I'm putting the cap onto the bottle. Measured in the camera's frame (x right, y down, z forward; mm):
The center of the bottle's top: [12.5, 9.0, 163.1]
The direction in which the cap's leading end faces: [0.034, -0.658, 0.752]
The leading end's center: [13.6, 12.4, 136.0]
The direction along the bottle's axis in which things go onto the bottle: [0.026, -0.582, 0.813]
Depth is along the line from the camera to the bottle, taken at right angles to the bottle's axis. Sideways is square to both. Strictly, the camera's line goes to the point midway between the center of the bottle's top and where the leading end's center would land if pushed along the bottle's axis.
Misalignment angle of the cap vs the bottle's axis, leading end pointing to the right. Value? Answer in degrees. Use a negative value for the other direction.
1.0
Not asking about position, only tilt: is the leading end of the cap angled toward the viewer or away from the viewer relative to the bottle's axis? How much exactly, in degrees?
Toward, 5.5 degrees
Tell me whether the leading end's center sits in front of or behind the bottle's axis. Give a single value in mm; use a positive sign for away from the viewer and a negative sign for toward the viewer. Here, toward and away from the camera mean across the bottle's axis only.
-12.8
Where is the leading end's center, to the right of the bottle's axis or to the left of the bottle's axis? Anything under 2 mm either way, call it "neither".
Right
